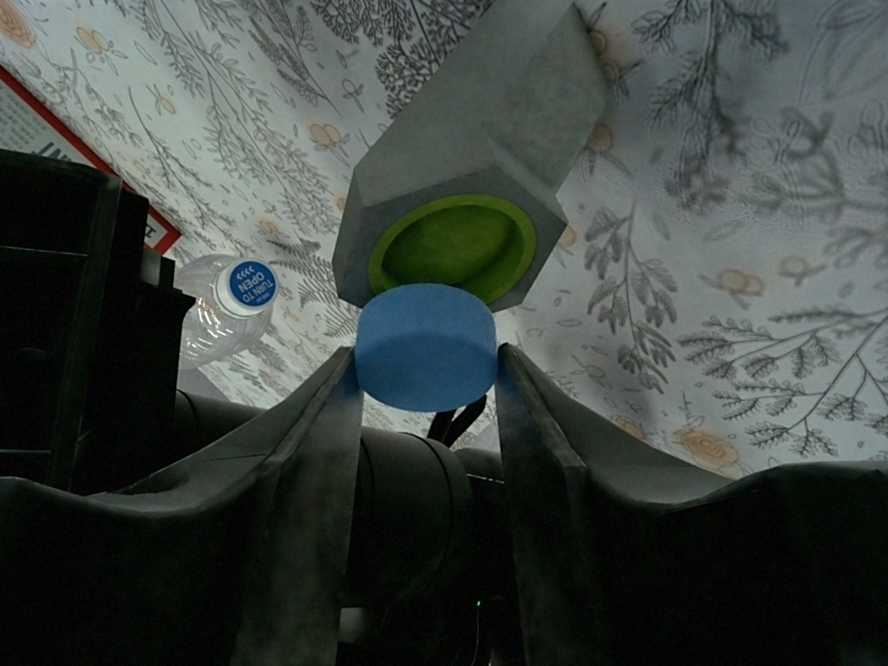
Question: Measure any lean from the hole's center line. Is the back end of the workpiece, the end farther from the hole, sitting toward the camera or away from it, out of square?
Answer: Toward the camera
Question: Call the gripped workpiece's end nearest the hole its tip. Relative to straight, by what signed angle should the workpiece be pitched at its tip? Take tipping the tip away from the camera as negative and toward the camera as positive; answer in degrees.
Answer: +4°
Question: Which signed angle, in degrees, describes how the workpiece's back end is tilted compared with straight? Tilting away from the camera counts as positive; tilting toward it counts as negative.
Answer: -4°
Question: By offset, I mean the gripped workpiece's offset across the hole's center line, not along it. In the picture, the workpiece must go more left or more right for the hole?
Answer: More right
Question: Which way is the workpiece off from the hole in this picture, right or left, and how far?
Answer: Left, 10.8 mm
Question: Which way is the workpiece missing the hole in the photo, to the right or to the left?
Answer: It's missing it to the left.
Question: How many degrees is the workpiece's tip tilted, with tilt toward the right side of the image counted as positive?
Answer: 13°
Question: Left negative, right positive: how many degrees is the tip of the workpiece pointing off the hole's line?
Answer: 13°
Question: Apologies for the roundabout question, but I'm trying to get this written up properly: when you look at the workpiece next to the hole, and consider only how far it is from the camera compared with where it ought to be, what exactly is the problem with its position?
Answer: It's too far from the camera
